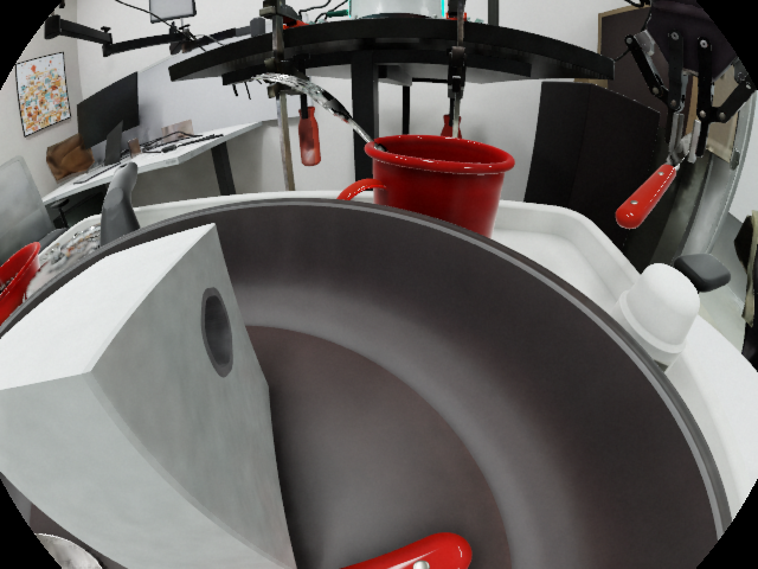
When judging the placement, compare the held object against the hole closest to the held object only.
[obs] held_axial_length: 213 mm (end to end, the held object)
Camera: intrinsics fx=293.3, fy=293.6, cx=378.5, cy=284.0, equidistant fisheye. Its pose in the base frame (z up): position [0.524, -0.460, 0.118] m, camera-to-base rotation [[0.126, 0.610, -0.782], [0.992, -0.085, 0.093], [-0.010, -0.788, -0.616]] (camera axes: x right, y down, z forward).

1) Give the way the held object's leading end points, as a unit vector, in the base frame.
[0.27, -0.88, -0.39]
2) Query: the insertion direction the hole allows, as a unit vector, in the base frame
[0.24, -0.97, 0.00]
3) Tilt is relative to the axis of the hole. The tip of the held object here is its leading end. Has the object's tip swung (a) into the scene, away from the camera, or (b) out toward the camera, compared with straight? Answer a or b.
a
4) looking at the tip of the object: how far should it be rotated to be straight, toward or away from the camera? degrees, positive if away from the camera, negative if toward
-13°
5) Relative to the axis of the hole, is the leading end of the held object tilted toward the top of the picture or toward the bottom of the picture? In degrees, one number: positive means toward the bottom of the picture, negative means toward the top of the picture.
+20
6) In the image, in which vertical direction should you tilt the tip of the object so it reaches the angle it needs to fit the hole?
Up
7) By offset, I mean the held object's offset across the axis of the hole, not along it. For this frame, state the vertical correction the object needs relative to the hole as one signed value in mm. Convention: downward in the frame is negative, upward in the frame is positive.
-2.6 mm
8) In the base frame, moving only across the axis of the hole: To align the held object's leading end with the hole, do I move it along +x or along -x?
+x
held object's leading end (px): [622, 223]
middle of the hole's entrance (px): [218, 329]
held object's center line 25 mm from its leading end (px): [639, 205]
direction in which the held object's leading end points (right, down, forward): [-0.84, 0.55, -0.05]
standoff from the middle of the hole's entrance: 189.8 mm
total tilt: 23°
